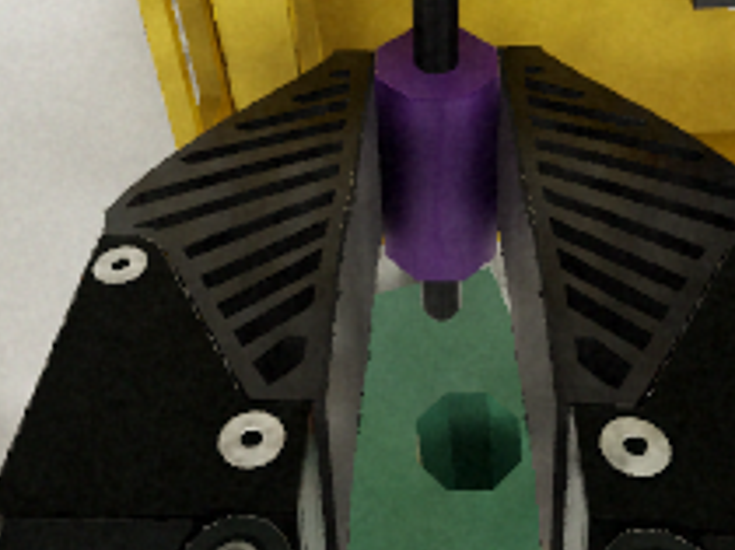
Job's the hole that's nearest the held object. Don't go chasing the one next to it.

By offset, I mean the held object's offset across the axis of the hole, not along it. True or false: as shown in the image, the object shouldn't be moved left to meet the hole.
True
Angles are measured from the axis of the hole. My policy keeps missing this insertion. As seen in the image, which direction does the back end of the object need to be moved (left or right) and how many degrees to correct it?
Left, 3 degrees
